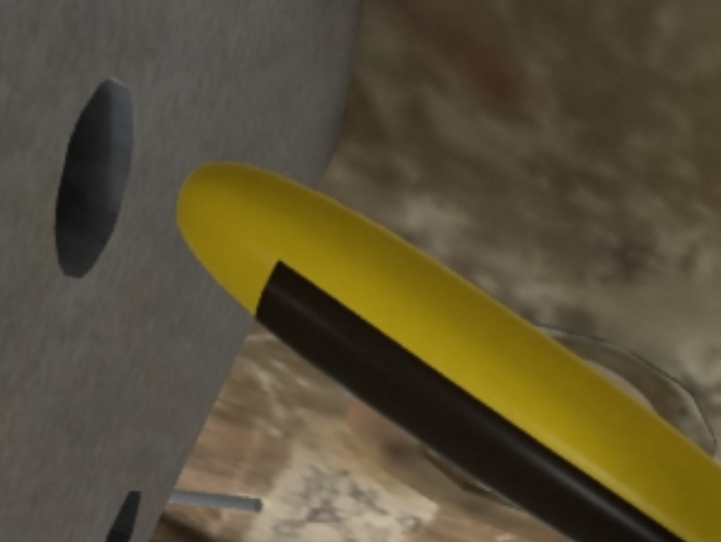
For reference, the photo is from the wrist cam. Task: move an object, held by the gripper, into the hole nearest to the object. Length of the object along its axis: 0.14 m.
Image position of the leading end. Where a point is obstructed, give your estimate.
[187, 189]

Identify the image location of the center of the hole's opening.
[96, 182]

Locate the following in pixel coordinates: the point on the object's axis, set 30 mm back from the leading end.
[641, 497]

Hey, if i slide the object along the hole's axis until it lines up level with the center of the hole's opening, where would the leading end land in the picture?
[92, 144]

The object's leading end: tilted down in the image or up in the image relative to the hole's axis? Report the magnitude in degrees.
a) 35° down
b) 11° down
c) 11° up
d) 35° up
c

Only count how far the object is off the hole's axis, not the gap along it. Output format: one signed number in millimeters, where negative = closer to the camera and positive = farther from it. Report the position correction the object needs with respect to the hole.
2

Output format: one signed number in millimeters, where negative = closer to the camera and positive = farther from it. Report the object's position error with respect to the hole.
-2
